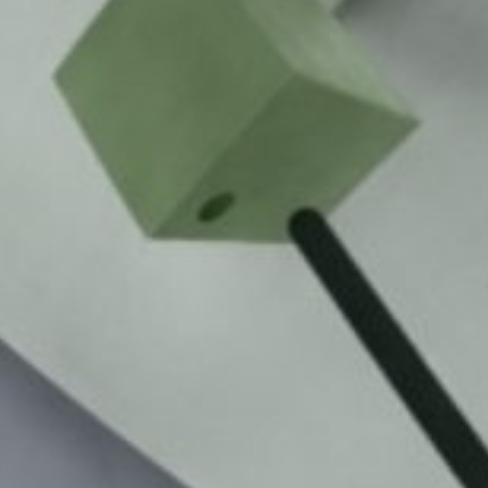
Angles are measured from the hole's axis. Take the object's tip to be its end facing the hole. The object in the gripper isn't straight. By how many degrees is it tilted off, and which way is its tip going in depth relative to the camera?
2.6°, tip away from the camera

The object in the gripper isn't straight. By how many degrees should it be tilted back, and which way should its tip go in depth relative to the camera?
2.6°, tip toward the camera

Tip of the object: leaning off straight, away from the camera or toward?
Away

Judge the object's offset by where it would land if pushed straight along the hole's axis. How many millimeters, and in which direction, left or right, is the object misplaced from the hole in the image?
9.7 mm, right

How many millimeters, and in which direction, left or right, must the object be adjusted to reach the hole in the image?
9.7 mm, left

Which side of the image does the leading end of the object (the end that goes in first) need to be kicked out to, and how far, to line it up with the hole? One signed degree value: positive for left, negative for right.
1.7°

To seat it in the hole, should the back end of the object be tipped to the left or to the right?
right
